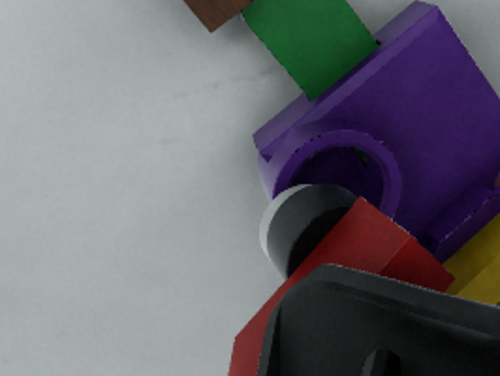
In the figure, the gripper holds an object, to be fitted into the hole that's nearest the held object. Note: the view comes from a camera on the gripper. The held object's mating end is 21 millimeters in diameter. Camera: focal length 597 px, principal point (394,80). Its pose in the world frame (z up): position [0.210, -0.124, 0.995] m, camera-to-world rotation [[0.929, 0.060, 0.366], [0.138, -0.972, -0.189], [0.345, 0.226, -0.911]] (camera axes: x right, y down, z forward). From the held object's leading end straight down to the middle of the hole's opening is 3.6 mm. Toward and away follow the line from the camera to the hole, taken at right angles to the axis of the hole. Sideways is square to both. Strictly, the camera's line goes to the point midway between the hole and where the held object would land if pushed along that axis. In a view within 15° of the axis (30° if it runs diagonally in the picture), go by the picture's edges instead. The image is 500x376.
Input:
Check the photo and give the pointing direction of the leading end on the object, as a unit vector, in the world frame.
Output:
[-0.10, -0.10, -0.99]
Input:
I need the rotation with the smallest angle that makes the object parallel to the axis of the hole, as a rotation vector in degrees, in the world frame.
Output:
[6, -6, 0]
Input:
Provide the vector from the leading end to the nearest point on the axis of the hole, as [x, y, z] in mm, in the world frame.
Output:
[10.3, 6.1, 0.0]
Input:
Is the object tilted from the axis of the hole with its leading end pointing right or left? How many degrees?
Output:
left, 8 degrees
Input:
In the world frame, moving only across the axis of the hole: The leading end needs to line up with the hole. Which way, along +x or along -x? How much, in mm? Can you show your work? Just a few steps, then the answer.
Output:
Move right ≈ 12.0 mm, along [0.84, 0.54, 0.00]
Move farther from the camera ≈ 0.5 mm, along [0.54, -0.84, 0.00]
x: 12.0 × 0.84 + 0.5 × 0.54 = 10.4 mm
Answer: +x, 10.4 mm
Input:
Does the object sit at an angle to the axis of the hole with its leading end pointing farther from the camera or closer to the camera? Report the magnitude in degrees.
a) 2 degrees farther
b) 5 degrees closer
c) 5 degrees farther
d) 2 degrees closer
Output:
a
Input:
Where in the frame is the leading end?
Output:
(300,223)
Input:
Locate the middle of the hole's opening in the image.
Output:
(340,194)
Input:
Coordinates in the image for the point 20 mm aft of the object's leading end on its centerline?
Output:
(328,255)
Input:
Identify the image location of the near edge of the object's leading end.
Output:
(280,190)
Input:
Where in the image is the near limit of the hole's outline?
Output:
(317,151)
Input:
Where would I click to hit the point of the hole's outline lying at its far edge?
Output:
(361,234)
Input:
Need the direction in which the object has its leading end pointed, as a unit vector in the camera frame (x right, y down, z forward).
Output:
[-0.44, -0.13, 0.89]
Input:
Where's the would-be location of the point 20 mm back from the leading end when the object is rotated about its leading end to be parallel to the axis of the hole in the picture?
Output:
(318,265)
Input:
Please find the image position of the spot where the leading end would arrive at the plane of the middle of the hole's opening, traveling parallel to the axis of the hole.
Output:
(297,217)
